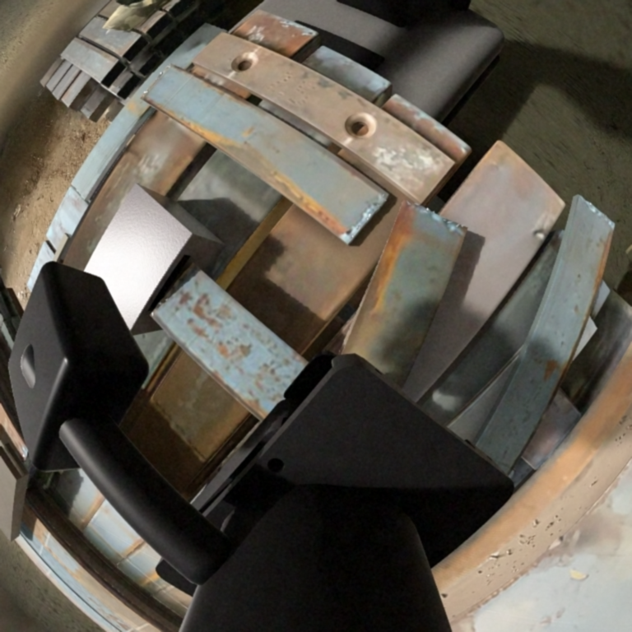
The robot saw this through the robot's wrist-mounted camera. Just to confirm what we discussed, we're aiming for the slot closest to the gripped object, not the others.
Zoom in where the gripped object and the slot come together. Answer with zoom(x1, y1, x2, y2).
zoom(120, 200, 350, 430)
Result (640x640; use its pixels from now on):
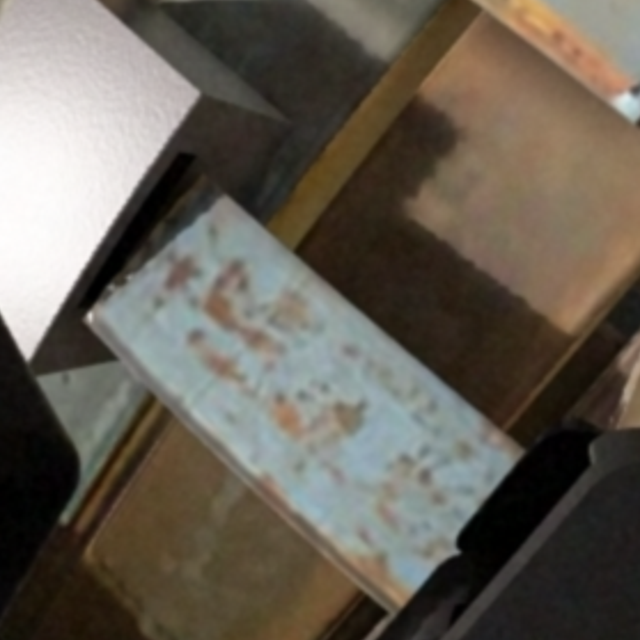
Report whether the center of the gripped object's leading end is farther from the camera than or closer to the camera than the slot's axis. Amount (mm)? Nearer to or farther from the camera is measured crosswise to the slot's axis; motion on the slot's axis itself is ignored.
4 mm farther
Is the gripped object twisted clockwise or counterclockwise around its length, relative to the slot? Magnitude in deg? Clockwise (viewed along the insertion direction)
13.9 degrees clockwise
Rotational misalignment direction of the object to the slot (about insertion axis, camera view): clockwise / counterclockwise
clockwise
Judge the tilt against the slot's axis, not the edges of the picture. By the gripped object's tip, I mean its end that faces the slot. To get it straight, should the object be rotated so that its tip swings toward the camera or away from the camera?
Toward the camera
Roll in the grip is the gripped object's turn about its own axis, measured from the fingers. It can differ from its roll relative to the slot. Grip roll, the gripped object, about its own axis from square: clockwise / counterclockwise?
Clockwise
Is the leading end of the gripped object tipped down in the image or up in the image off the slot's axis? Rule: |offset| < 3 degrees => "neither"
neither
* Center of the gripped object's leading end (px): (144, 247)
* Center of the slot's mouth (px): (133, 232)
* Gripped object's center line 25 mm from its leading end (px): (217, 317)
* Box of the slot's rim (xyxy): [76, 153, 196, 309]
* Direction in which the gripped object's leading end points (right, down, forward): [-0.77, -0.63, 0.12]
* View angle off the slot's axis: 63.5 degrees
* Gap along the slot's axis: 3 mm
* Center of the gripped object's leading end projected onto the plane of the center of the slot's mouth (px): (137, 240)
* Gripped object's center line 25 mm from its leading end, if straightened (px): (219, 320)
